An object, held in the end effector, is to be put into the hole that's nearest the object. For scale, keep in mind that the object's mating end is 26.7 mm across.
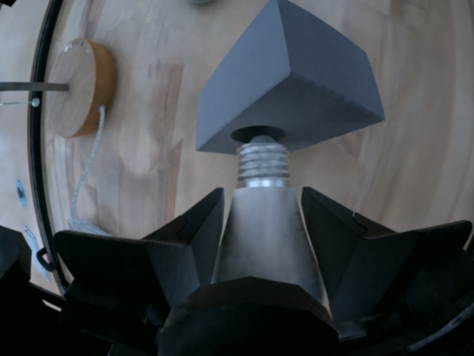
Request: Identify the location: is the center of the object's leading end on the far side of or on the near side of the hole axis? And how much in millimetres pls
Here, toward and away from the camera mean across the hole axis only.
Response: far side, 0.5 mm

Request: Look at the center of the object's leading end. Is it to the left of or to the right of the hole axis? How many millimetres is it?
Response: right, 2.0 mm

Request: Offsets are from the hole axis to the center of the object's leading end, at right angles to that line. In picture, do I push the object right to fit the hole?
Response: No

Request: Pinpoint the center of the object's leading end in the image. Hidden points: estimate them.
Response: (262, 136)

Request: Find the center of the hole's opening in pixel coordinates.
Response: (258, 135)

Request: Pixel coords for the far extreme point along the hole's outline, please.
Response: (258, 143)

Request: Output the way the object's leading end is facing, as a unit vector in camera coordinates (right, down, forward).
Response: [-0.01, -0.99, 0.16]

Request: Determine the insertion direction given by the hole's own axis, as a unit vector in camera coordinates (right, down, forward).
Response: [-0.01, -0.99, 0.14]

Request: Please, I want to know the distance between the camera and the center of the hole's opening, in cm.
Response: 11.1 cm

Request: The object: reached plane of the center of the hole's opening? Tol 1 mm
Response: yes

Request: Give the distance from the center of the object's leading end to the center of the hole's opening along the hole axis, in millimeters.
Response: 0.2 mm

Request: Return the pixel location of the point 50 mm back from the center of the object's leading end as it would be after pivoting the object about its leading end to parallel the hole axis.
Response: (265, 236)

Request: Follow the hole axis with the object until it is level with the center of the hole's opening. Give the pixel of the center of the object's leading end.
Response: (262, 135)

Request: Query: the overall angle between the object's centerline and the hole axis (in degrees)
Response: 1.4°
